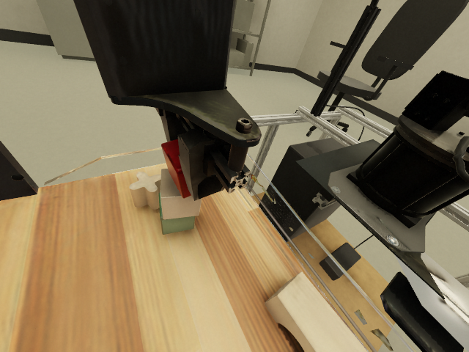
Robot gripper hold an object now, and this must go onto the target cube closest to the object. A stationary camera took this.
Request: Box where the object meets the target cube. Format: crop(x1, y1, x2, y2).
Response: crop(130, 130, 270, 270)
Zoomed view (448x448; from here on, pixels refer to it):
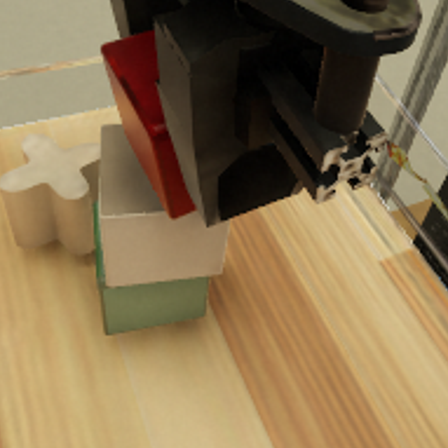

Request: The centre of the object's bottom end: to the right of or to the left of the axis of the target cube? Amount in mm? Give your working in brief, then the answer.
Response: Leading end at (208, 154), target cube at (164, 163)
Gap along the axis ≈ 5.4 mm
Pushed straight on, it lands at (207, 169)
Its miss has a component of 42.8 px to the right
Scale that way ≈ 4.23 px/mm
Offset = 42.8 / 4.23 = 10.1 mm
Answer: Right, 10.1 mm

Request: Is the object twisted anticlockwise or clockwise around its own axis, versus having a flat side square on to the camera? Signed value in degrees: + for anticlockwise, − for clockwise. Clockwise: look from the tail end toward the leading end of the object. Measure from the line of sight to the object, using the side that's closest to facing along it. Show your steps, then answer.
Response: Across its leading end, its midline runs from (146, 178) to (264, 132)
Square to the camera, that would run from (142, 162) to (270, 146)
So it's rolled about 18° anticlockwise
Answer: 18

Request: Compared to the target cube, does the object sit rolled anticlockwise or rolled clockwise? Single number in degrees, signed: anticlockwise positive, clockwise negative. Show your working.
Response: Across its leading end, its midline runs from (146, 178) to (264, 132)
Matched to the target cube, that would run from (142, 163) to (270, 145)
So it's rolled about 17° anticlockwise
Answer: 17

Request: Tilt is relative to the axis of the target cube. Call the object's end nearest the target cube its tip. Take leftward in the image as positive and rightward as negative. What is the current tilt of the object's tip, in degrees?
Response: -8°

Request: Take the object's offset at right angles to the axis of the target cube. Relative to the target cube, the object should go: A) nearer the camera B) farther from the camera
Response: B

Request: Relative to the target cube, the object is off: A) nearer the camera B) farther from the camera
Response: A

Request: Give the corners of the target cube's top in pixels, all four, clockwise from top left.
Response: (99, 122), (217, 119), (234, 207), (97, 217)

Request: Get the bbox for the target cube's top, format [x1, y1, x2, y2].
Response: [97, 119, 234, 217]

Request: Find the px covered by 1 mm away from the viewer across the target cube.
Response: 3.0

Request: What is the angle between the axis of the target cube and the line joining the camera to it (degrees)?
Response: 44°

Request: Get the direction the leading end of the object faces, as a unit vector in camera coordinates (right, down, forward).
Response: [-0.09, 0.65, 0.75]

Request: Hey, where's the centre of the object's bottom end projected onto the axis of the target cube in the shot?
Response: (164, 147)
